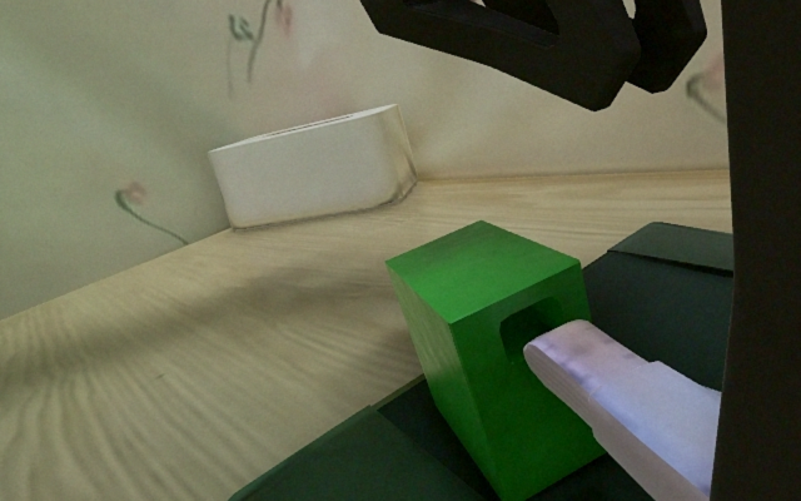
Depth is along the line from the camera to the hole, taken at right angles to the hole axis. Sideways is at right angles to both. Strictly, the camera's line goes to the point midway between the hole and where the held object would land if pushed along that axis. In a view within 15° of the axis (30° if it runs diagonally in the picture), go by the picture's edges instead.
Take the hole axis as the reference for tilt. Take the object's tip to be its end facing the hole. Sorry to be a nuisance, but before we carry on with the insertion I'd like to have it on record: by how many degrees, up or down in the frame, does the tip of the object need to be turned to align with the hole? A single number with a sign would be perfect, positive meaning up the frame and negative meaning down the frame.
-2°

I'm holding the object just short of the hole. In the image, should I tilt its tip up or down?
Down
